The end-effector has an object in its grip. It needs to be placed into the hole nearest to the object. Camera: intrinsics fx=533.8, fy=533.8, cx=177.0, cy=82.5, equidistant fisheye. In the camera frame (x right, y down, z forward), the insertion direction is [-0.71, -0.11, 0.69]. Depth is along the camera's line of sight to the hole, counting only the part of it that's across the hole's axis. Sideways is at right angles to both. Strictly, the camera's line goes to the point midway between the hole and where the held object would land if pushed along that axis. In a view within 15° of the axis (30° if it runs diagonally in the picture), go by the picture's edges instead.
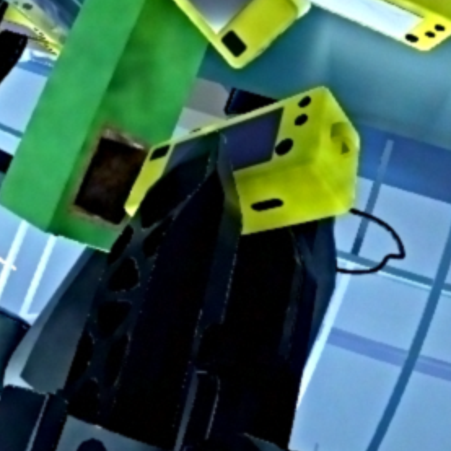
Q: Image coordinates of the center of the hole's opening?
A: (113, 179)
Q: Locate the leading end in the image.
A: (157, 197)
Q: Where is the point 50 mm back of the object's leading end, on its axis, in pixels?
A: (302, 157)
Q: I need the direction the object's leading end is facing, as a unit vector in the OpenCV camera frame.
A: [-0.74, 0.32, 0.60]
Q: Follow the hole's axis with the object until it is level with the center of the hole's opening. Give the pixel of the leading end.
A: (109, 179)
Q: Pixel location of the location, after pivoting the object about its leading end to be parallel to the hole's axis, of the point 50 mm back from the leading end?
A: (299, 246)
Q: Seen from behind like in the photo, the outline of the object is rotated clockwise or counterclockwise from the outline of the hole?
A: clockwise
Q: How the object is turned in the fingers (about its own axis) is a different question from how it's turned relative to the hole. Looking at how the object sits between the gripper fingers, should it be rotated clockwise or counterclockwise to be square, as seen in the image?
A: Counterclockwise
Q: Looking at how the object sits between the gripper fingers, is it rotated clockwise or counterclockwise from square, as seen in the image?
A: Clockwise
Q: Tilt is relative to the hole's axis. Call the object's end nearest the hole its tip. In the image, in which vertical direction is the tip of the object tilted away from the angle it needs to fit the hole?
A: Down
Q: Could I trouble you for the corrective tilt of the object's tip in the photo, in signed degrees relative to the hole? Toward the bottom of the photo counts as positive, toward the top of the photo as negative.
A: -25°
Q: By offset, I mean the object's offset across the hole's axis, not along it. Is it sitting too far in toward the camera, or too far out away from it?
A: Too far in toward the camera
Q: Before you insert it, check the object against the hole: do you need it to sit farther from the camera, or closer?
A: Farther
